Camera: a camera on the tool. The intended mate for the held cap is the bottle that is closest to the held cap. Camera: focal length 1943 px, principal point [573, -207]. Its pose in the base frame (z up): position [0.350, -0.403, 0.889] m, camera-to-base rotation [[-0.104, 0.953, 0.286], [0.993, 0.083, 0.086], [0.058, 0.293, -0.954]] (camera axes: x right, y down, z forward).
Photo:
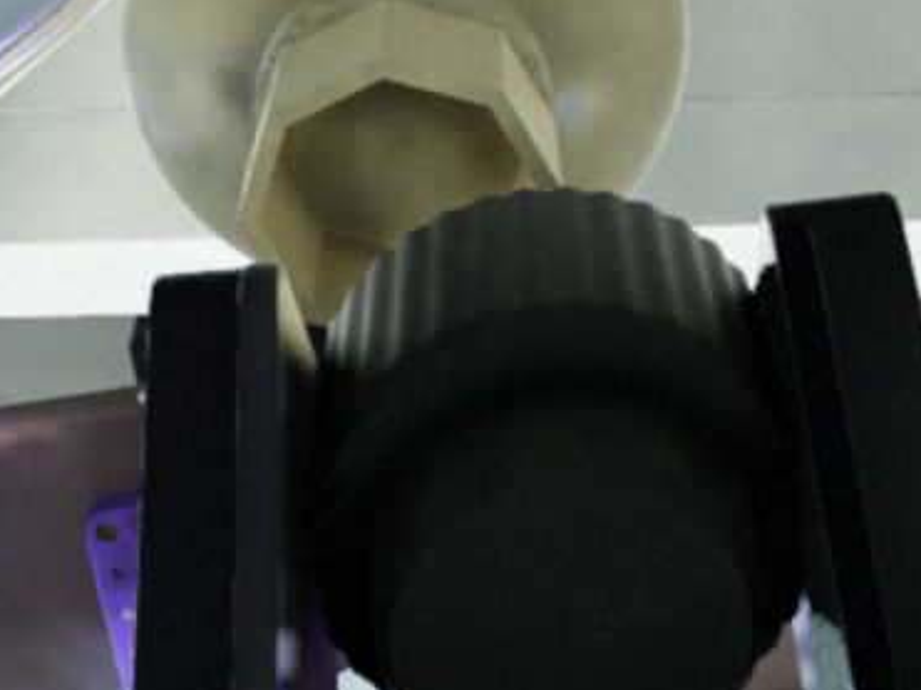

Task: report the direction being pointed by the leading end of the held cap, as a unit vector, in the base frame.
[0.03, 0.00, -1.00]
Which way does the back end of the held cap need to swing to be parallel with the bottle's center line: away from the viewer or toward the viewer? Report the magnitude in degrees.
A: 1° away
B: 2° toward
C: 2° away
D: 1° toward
C
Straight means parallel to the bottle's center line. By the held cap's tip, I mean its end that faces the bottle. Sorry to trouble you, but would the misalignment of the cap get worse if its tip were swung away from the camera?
Yes
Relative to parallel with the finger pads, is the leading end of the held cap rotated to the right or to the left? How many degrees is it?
0°
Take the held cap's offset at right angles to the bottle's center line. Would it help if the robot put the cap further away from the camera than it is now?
No
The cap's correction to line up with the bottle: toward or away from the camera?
Toward
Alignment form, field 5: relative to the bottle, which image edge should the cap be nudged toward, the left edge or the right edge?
Left edge
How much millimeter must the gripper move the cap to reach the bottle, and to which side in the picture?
9 mm to the left
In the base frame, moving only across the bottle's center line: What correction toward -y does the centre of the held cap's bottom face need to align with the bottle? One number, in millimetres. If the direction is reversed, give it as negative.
9
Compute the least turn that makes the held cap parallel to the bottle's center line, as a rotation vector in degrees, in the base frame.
[0, 2, 0]
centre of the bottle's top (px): [398, 207]
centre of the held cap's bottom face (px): [549, 396]
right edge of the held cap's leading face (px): [783, 389]
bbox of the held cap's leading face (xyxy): [312, 182, 782, 597]
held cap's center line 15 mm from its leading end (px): [563, 563]
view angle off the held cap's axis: 33°
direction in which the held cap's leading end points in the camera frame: [-0.06, -0.26, 0.96]
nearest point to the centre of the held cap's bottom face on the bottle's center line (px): [388, 388]
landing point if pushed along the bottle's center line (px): [535, 215]
